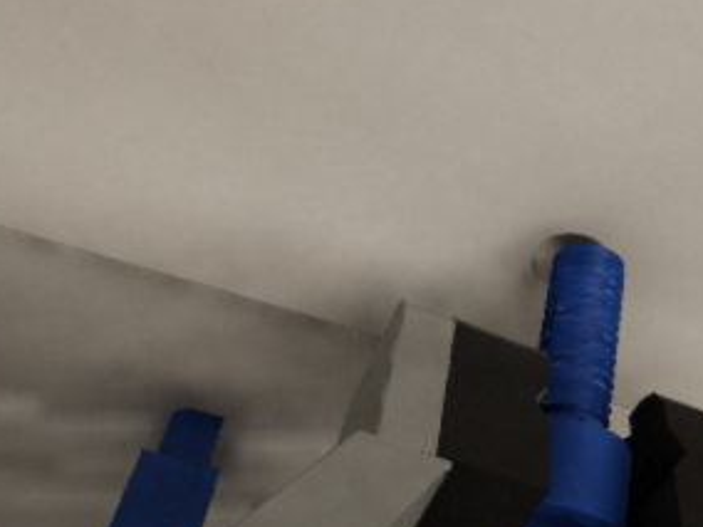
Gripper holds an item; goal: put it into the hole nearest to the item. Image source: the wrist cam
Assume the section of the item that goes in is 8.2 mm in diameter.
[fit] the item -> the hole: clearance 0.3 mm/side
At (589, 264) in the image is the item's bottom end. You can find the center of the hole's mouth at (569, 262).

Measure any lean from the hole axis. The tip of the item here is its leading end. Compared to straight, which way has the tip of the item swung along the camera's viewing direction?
Toward the camera

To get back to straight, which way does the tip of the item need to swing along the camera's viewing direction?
Away from the camera

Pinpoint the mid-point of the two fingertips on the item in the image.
(566, 402)

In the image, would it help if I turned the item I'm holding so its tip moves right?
No

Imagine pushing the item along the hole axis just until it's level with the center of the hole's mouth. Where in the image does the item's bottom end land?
(587, 241)

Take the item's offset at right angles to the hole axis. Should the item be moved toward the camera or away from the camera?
away from the camera

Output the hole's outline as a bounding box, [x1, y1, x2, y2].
[531, 235, 608, 289]

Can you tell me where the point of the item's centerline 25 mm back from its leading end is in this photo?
(558, 491)

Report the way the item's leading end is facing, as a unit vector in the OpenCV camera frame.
[0.17, -0.74, 0.65]
